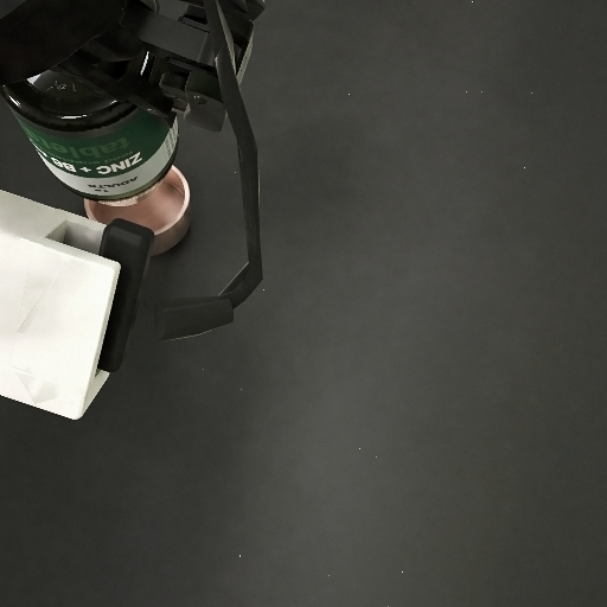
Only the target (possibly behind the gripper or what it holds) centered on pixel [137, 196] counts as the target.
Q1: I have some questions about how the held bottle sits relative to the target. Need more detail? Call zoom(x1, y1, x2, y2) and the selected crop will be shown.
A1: zoom(0, 0, 310, 310)
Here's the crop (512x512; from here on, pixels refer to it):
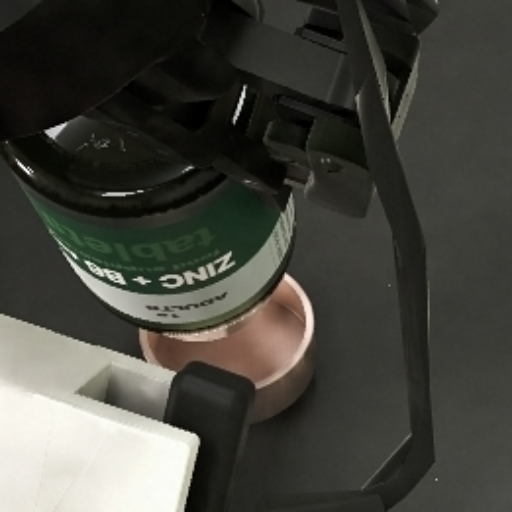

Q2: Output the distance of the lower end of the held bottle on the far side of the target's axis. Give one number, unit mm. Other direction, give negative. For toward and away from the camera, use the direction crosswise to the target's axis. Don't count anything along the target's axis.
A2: 12

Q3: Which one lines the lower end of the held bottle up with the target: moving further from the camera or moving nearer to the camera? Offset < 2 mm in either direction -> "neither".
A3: Nearer

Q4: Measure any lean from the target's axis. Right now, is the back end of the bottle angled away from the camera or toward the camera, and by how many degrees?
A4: Toward the camera, 17 degrees

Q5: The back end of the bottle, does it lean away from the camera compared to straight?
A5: No

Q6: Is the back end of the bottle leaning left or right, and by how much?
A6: Left, 4°

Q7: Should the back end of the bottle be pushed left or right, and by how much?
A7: Right, 4°

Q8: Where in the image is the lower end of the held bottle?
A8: [199, 267]

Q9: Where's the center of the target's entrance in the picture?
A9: [226, 324]

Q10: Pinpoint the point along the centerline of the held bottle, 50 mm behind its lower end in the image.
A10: [170, 196]

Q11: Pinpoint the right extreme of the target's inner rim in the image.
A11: [305, 311]

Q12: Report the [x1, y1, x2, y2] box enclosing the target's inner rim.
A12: [146, 263, 305, 390]

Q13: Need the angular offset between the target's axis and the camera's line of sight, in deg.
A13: 37 degrees

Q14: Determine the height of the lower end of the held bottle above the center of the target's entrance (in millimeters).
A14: 15 mm

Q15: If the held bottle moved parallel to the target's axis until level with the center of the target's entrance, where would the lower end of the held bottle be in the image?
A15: [205, 297]

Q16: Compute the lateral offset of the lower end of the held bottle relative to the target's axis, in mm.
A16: 13 mm
